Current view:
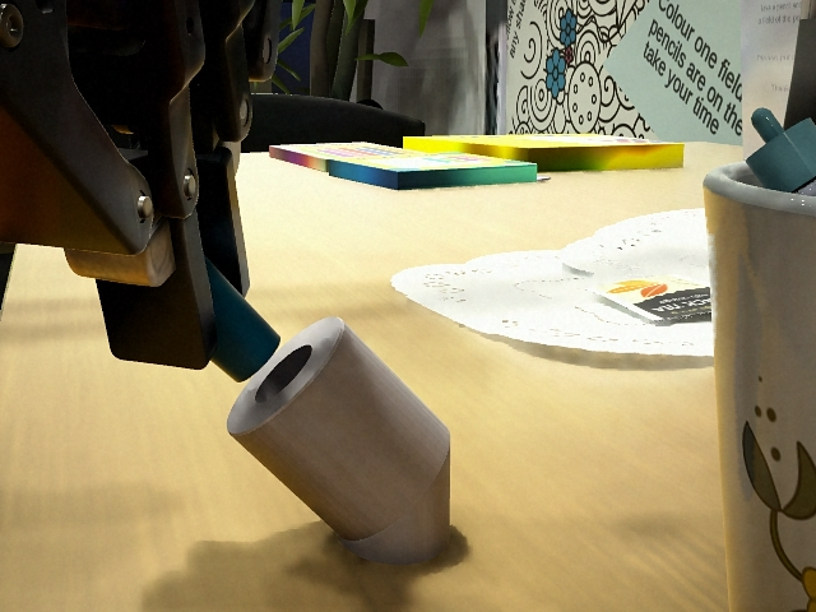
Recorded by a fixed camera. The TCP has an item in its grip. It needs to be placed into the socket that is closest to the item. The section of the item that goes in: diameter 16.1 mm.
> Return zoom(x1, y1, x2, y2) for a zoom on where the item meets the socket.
zoom(170, 270, 340, 440)
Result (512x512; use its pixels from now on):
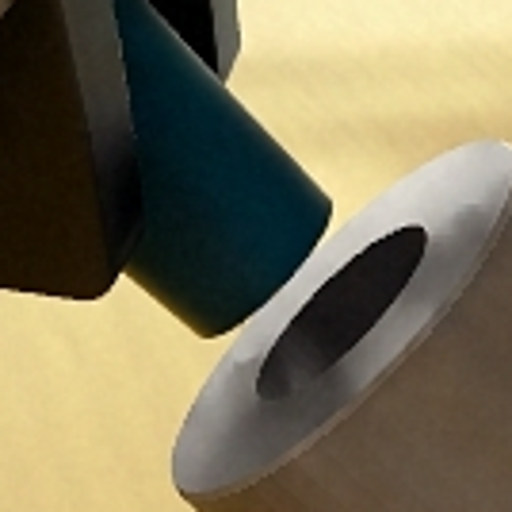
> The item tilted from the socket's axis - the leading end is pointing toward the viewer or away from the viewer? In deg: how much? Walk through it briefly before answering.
If it were straight, the item would be seen about 75° from end-on
It's seen about 76° from end-on
Its rear end leans 76 - 75 = 1° away from the viewer, so its leading end points toward the viewer
So: 1° toward
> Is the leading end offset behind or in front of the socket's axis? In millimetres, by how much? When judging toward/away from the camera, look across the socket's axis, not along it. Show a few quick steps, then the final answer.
Leading end at (268, 270), socket at (340, 311)
Gap along the axis ≈ 5.7 mm
Pushed straight in, it lands at (322, 323)
Its miss has a component of 5.0 px away from the viewer
Scale that way ≈ 3.82 px/mm
Offset = 5.0 / 3.82 = 1.3 mm
So: 1.3 mm behind
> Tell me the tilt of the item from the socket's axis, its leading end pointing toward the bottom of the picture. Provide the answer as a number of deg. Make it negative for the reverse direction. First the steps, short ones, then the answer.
Leading end at (268, 270)
10 mm back along its center line: (170, 177)
If it were straight, that would be at (172, 176)
The difference has a component of 2.0 px toward the bottom of the picture
At about 14.03 px/mm, that's 2.0 / 14.03 = 0.1 mm
Its rear end leans asin(0.1 / 10) = 1° that way, so its leading end points toward the top of the picture
So: -1
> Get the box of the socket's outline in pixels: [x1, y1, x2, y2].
[256, 225, 426, 400]
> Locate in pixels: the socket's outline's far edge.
(317, 289)
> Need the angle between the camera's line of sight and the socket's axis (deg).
74
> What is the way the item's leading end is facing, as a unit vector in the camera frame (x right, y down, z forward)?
[0.67, 0.68, 0.30]
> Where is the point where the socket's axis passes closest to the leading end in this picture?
(286, 258)
